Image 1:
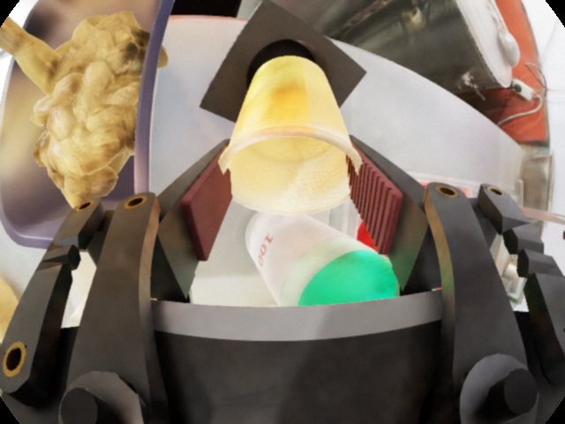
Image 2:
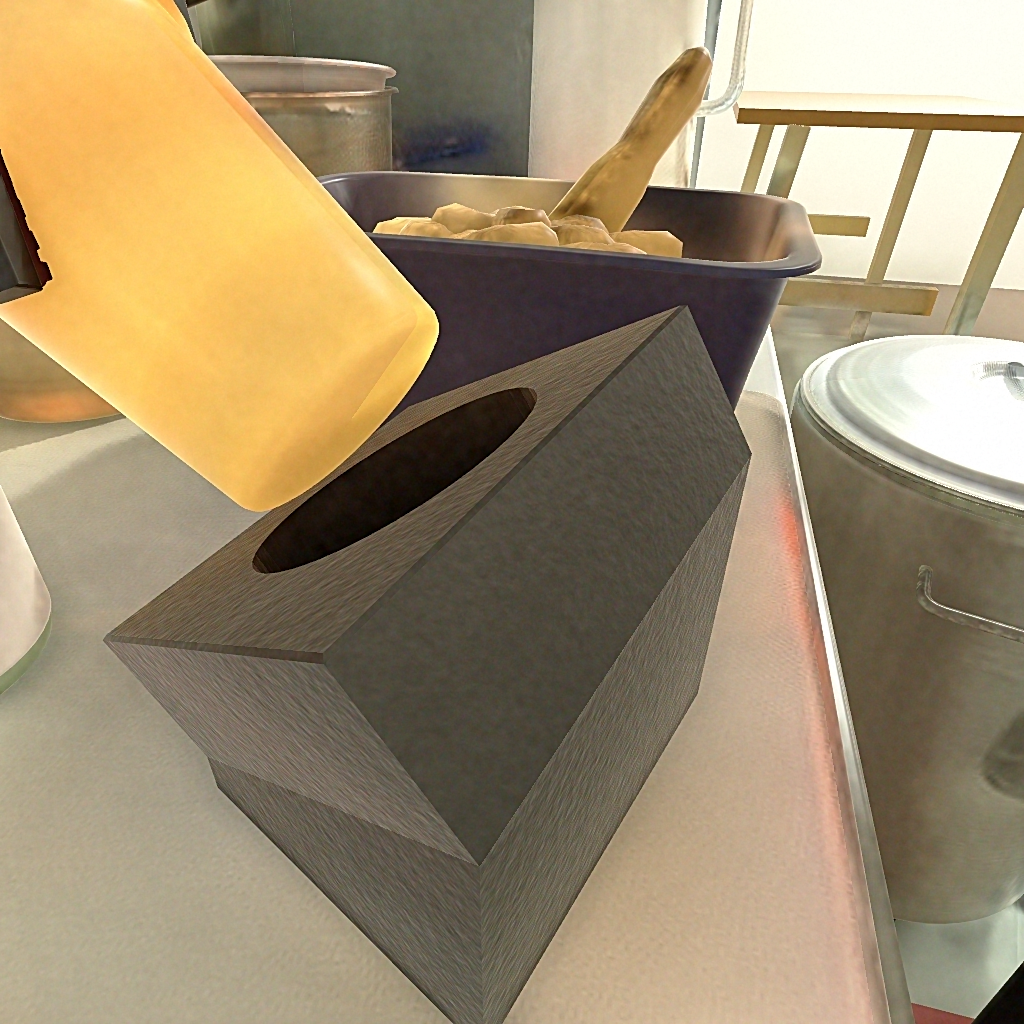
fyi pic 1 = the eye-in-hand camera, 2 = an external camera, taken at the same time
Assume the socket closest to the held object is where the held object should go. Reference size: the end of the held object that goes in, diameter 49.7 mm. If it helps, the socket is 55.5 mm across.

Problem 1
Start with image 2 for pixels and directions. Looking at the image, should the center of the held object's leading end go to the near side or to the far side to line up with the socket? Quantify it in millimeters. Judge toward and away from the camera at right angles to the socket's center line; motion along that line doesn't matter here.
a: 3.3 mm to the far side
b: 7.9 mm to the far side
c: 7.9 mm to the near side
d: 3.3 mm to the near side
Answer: d

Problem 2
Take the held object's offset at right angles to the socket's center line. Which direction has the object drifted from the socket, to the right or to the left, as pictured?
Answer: It has drifted to the left.

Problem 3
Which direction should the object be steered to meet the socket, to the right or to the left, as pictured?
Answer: It should be steered to the right.

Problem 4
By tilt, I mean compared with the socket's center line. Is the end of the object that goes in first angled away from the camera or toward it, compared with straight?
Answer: toward

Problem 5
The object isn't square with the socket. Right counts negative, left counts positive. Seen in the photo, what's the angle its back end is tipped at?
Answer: 14°

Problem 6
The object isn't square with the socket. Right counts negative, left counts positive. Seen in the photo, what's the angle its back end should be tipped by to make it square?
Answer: -14°
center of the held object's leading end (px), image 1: [289, 87]
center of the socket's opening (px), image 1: [289, 80]
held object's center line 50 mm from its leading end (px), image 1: [290, 146]
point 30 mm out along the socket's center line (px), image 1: [303, 90]
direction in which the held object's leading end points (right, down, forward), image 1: [0.02, -0.90, 0.44]
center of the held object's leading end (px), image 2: [351, 419]
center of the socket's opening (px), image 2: [394, 471]
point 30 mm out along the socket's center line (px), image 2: [292, 313]
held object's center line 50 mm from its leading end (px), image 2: [135, 216]
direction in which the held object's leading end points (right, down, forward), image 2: [0.73, 0.69, 0.01]
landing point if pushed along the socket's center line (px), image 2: [385, 472]
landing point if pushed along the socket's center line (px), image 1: [285, 83]
